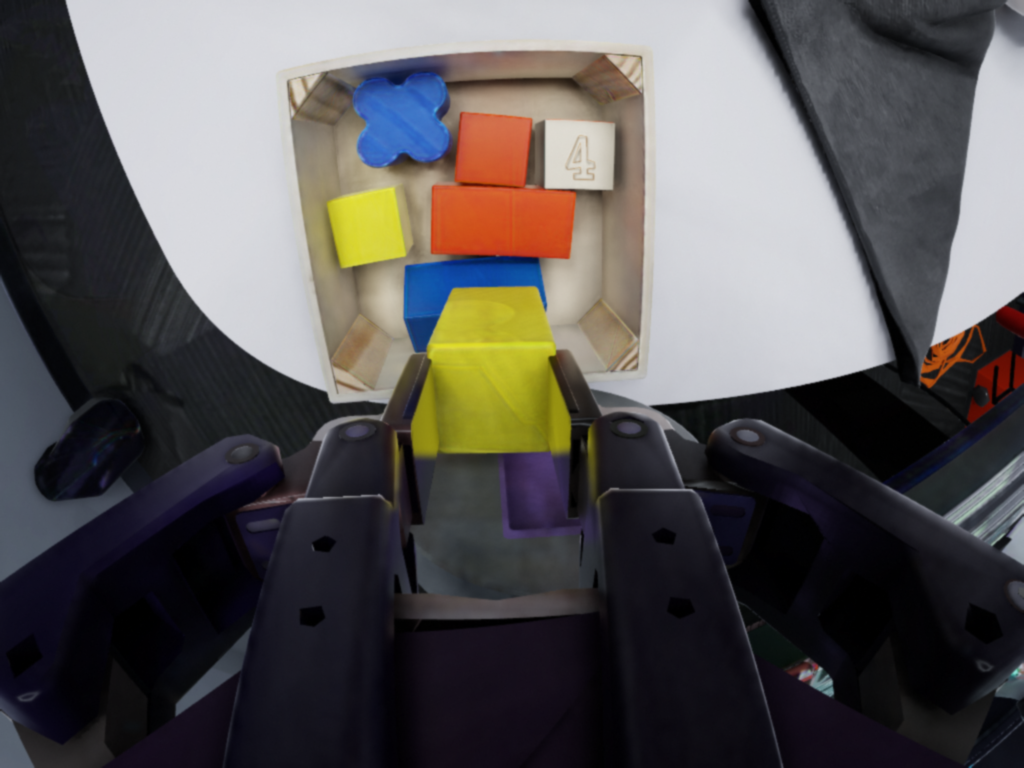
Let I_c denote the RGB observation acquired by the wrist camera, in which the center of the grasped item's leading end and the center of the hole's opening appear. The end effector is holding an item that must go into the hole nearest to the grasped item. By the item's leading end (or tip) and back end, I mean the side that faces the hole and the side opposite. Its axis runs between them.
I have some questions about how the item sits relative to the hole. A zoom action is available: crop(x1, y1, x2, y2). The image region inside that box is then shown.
crop(300, 290, 700, 690)
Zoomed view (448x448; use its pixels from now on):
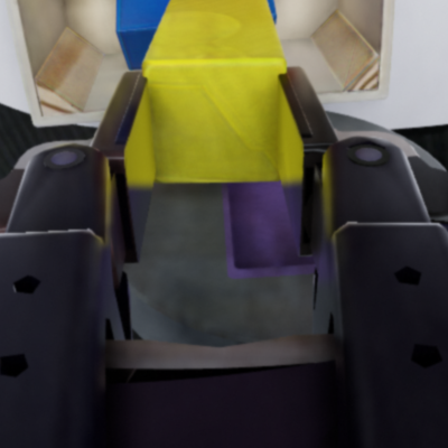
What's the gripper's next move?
Tilt the item's back end 3° to the near side, pivoting on its leading end. Roll it 3° counterclockwise, as seen from its back end. Shift the item 18.6 mm right and 5.4 mm to the far side. Then slide it straight in.
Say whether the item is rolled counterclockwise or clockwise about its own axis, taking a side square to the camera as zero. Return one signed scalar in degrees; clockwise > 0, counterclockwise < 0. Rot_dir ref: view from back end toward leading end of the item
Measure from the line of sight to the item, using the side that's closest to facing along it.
1
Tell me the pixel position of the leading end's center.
[218, 126]
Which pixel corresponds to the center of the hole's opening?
[283, 192]
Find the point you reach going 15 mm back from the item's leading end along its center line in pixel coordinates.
[217, 73]
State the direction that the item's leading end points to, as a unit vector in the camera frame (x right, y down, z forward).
[0.01, 0.91, 0.41]
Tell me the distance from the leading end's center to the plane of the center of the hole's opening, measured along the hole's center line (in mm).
25.8
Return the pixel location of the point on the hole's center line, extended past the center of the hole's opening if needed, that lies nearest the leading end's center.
[287, 117]
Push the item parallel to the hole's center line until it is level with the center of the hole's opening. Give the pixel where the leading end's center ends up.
[220, 202]
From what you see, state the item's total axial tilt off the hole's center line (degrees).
3
